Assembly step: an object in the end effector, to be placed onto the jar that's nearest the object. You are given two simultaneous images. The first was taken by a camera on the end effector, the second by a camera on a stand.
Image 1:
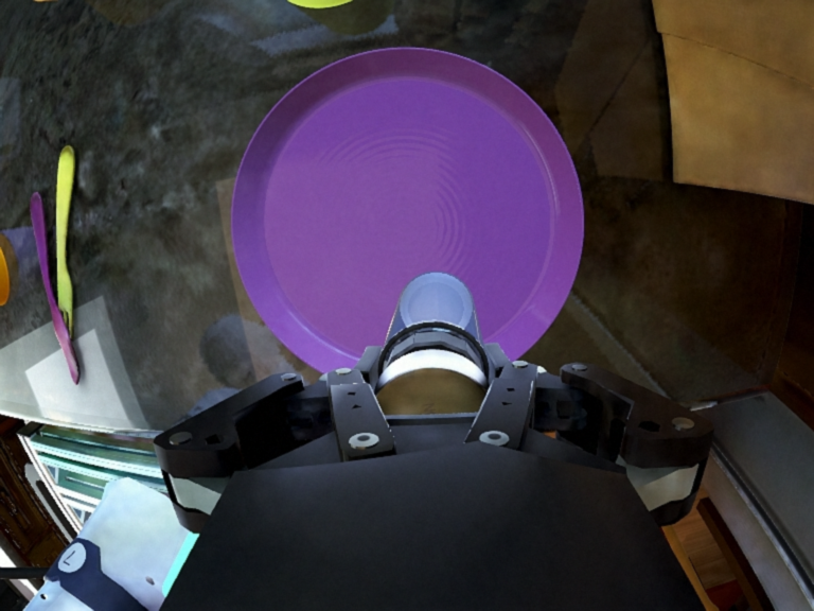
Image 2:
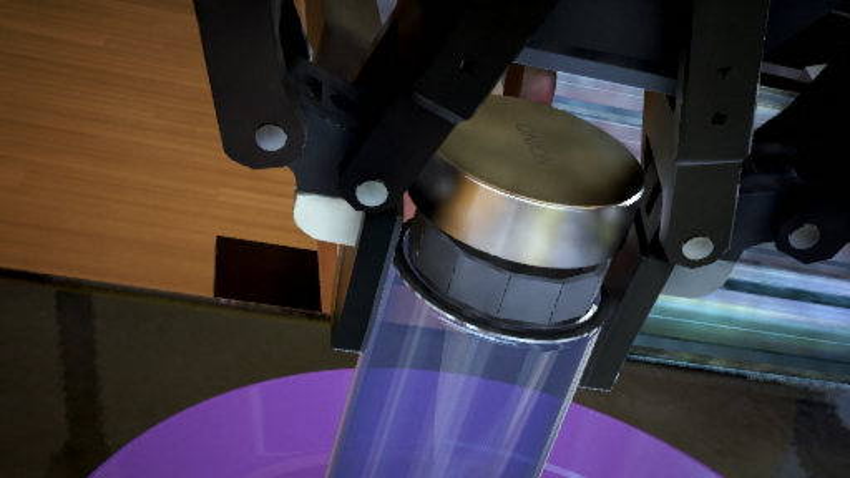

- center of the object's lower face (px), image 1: (432, 402)
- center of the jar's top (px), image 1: (432, 387)
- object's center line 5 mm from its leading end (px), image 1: (432, 410)
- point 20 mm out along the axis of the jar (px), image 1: (431, 419)
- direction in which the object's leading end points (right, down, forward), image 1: [0.06, -0.33, 0.94]
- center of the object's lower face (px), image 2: (515, 203)
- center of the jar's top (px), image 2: (516, 225)
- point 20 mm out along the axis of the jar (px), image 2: (549, 131)
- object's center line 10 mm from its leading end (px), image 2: (530, 158)
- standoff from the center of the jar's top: 1 mm
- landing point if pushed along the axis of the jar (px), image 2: (513, 210)
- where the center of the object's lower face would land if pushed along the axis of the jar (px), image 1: (432, 400)
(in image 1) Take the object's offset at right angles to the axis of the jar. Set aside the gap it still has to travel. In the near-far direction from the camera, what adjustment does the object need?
Move it nearer the camera.
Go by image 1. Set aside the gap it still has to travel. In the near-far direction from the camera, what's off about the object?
It's too far from the camera.
